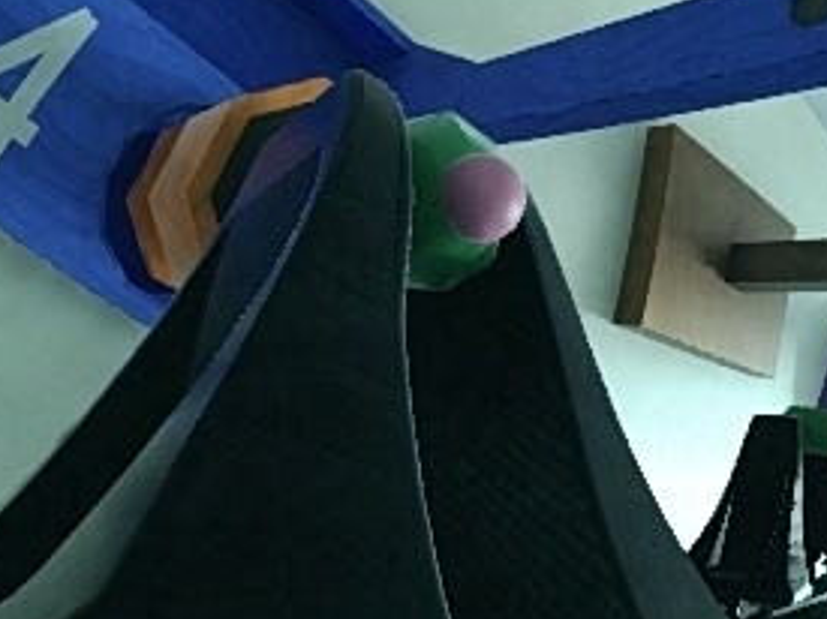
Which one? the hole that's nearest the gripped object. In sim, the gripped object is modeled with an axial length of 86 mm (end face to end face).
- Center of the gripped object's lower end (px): (223, 210)
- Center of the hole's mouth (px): (206, 212)
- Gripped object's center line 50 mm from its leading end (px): (340, 205)
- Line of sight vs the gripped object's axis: 20°
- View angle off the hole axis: 19°
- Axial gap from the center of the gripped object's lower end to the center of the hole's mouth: 3.2 mm
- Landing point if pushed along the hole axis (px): (218, 210)

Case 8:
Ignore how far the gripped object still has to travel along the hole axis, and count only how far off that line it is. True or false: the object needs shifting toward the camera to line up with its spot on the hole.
True

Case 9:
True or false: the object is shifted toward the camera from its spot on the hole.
False
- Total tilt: 0°
